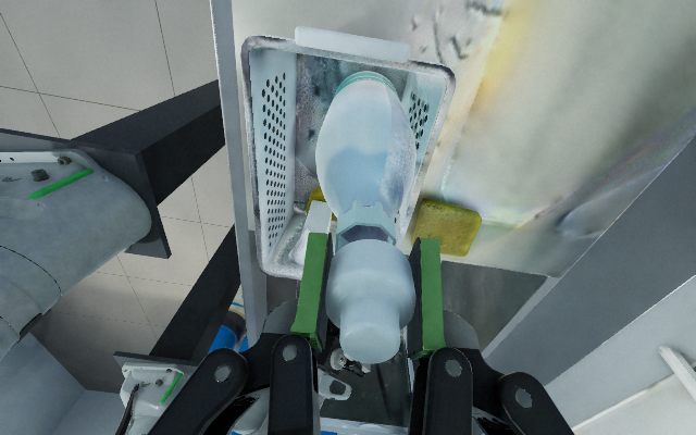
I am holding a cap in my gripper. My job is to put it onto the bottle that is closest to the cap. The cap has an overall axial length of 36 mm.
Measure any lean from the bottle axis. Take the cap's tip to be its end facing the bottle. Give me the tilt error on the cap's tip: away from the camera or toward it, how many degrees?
Away from the camera, 8°
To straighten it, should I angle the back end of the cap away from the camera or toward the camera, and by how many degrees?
Away from the camera, 8 degrees
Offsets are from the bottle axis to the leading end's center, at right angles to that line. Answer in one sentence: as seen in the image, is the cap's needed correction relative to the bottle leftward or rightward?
Its needed correction is leftward.
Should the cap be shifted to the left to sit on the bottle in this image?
Yes
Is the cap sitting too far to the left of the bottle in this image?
No
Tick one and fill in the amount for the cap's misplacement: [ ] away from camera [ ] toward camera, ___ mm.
Away from camera, 2 mm
